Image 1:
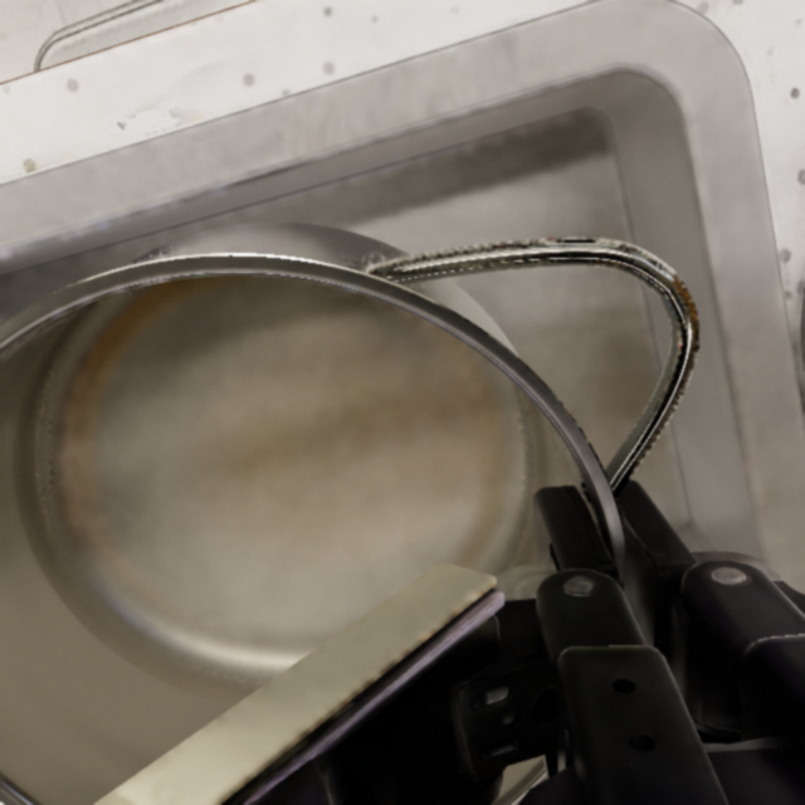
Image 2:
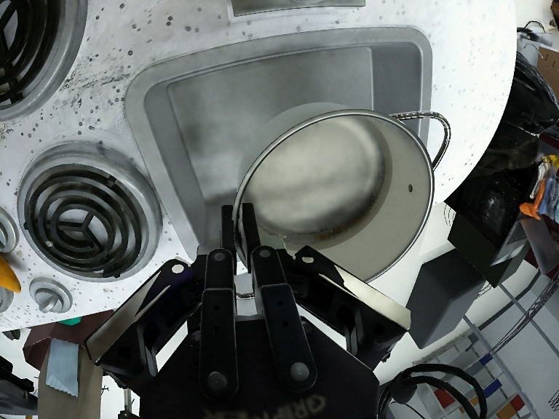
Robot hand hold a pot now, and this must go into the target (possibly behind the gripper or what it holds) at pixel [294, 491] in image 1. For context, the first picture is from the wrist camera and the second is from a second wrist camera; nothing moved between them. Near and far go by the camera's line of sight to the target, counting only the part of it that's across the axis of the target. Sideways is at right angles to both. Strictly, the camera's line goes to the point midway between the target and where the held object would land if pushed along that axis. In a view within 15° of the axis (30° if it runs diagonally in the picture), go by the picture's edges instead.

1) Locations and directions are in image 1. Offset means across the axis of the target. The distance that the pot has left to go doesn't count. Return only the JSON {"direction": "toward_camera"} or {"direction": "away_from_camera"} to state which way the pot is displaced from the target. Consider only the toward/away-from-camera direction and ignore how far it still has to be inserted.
{"direction": "toward_camera"}

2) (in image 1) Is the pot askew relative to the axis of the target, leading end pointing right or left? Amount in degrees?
7° left

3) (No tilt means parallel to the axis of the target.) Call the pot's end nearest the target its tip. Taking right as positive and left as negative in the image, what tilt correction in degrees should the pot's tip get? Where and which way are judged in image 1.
7°
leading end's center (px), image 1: [292, 465]
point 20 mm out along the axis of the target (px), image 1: [276, 525]
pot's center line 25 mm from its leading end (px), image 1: [280, 518]
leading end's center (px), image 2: [314, 177]
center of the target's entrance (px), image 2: [313, 149]
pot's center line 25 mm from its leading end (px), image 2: [325, 192]
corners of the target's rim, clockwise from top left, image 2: [139, 90], [422, 42], [412, 192], [206, 259]
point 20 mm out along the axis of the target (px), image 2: [324, 159]
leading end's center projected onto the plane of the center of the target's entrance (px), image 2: [305, 166]
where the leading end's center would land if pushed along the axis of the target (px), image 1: [308, 436]

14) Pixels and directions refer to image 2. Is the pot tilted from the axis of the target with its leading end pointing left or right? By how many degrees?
2° right
